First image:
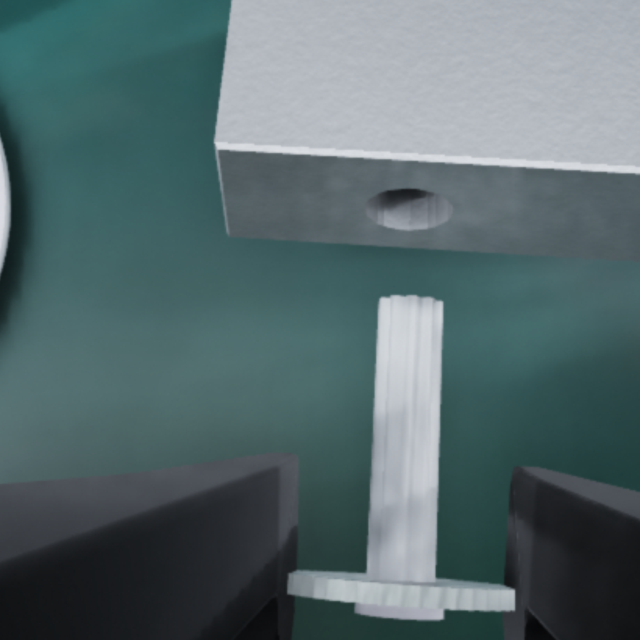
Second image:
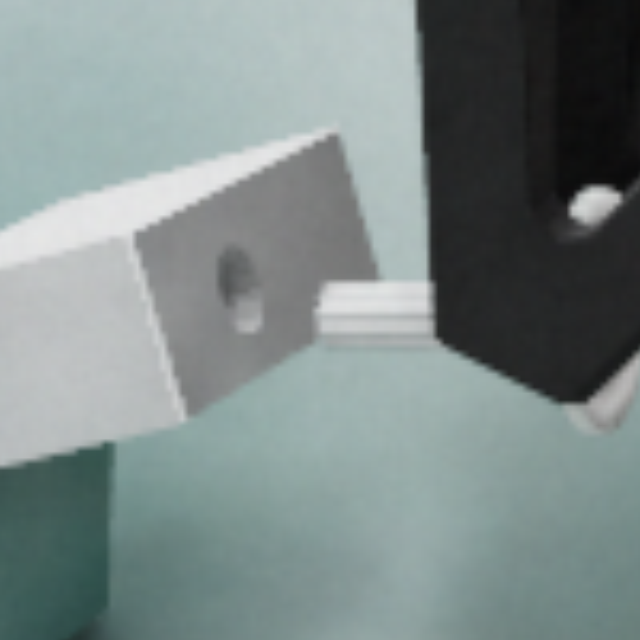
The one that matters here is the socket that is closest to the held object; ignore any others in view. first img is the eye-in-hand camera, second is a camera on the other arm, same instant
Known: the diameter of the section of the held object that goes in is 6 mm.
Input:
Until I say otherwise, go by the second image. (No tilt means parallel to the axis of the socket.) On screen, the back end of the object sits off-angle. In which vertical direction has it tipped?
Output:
Down
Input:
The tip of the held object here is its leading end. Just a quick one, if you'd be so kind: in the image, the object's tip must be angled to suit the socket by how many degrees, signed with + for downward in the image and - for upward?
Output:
+12°
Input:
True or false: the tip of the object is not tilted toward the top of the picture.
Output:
False
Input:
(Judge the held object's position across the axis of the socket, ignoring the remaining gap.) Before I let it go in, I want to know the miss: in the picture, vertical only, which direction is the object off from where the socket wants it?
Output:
Down
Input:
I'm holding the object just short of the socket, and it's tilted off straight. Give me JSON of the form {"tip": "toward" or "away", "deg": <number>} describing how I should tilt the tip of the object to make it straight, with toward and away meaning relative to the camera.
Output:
{"tip": "away", "deg": 2}
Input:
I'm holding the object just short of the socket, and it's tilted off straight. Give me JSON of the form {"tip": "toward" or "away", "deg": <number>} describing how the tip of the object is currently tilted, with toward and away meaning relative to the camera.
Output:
{"tip": "toward", "deg": 2}
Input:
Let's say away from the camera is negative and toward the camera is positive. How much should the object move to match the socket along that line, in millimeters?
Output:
+1.3 mm
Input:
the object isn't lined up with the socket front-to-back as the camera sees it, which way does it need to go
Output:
forward, toward the camera
